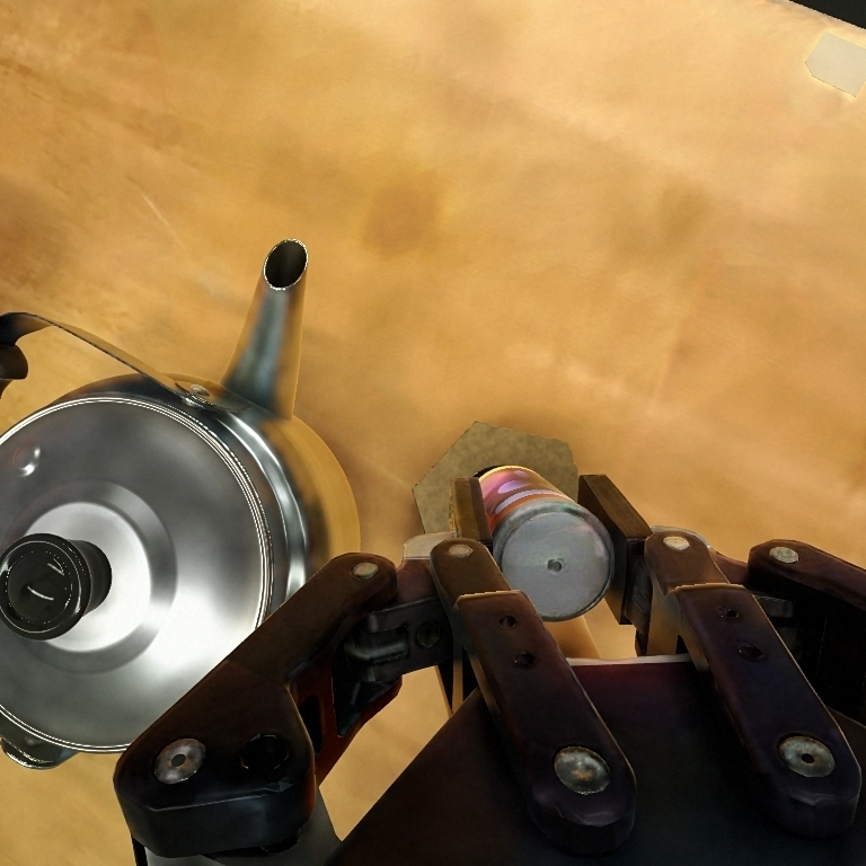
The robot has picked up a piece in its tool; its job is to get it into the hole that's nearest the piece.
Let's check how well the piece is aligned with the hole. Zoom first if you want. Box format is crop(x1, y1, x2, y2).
crop(410, 420, 610, 620)
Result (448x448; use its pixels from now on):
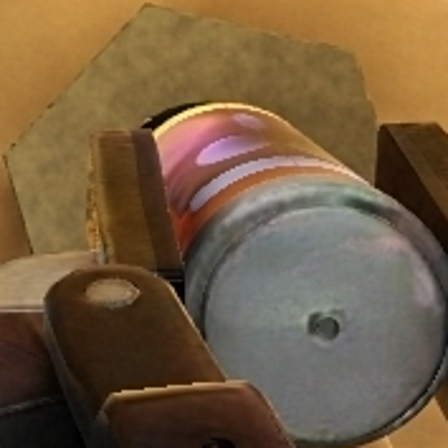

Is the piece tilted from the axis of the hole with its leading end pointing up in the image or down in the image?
Up

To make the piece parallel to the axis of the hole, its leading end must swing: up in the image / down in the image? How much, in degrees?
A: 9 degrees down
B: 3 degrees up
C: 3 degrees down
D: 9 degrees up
A

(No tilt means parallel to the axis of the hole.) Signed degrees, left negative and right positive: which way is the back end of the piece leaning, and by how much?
+8°

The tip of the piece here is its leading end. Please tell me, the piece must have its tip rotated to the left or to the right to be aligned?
To the right.

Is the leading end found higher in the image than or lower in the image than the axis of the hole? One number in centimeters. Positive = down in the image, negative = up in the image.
-0.16

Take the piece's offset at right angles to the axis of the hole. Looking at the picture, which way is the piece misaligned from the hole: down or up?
Up
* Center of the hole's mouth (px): (207, 205)
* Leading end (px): (224, 199)
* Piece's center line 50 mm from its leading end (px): (294, 313)
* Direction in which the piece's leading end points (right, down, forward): [-0.02, -0.11, 0.99]
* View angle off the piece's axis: 16 degrees

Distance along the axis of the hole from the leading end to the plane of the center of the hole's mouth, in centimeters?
Hard to tell from nearly end-on: about 0.00 to 1.60 cm. A look from the side would settle it.
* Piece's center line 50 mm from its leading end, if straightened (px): (221, 232)
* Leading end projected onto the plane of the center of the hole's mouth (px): (225, 194)
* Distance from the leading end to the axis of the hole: 0.30 cm
